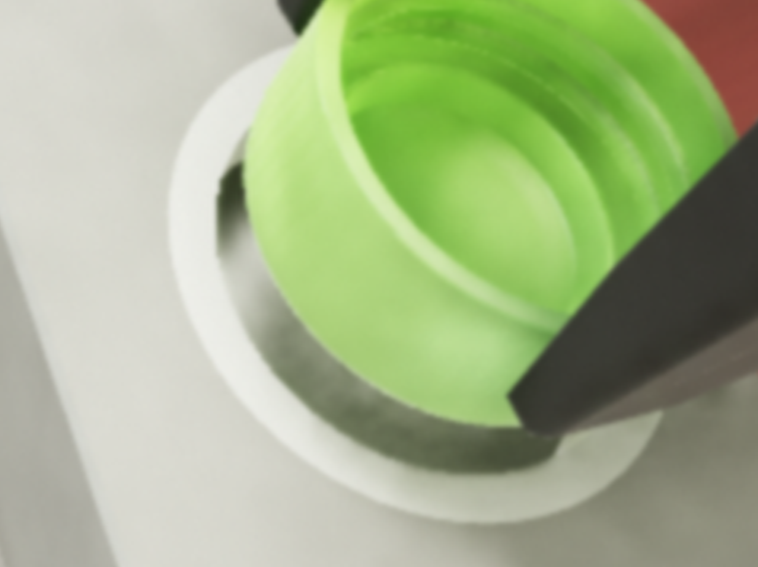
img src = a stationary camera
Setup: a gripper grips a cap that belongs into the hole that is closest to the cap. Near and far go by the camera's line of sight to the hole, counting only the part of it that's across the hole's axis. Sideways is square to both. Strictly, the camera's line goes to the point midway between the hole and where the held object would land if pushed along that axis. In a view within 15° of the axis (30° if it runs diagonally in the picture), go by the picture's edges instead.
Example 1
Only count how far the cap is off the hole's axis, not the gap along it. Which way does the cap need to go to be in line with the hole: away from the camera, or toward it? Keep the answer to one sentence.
It needs to go away from the camera.
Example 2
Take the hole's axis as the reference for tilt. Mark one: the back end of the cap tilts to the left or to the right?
right
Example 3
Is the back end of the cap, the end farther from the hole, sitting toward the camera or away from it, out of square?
Away from it
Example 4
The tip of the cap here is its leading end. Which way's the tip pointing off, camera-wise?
Toward the camera.
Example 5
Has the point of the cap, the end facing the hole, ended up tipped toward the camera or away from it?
Toward the camera
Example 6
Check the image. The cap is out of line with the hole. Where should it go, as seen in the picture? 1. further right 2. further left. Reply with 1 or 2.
1
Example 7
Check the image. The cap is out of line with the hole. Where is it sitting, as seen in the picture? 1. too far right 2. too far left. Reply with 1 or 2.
2
